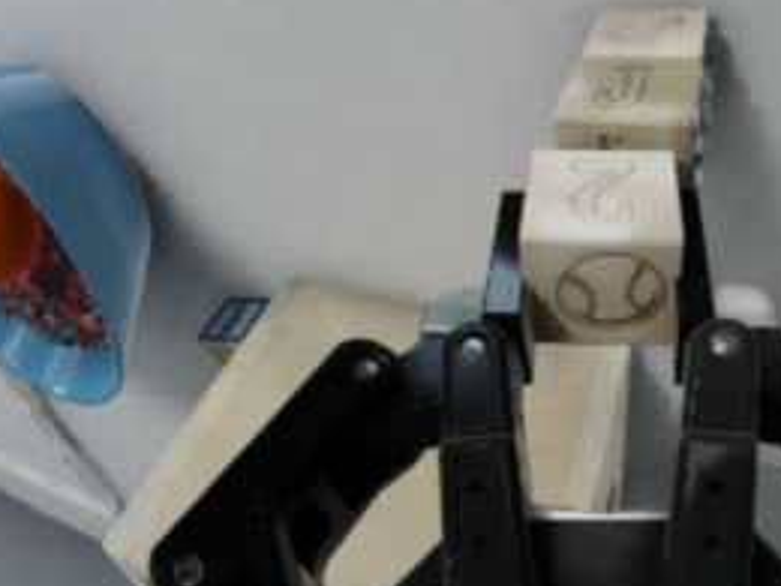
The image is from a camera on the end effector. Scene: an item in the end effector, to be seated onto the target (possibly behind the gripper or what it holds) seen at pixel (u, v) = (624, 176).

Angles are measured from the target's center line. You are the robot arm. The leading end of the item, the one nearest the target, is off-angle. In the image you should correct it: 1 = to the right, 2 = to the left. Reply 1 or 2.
1
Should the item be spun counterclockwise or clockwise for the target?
Counterclockwise
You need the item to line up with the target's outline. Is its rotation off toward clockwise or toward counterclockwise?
It's off toward clockwise.
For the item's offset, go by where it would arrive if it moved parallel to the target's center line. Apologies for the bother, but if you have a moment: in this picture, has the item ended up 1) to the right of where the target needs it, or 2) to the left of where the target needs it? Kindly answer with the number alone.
2
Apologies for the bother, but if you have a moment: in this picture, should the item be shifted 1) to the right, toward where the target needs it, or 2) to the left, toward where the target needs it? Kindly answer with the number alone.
1
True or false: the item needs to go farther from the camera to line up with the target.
False
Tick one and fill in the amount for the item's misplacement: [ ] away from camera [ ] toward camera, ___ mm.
Away from camera, 5.1 mm
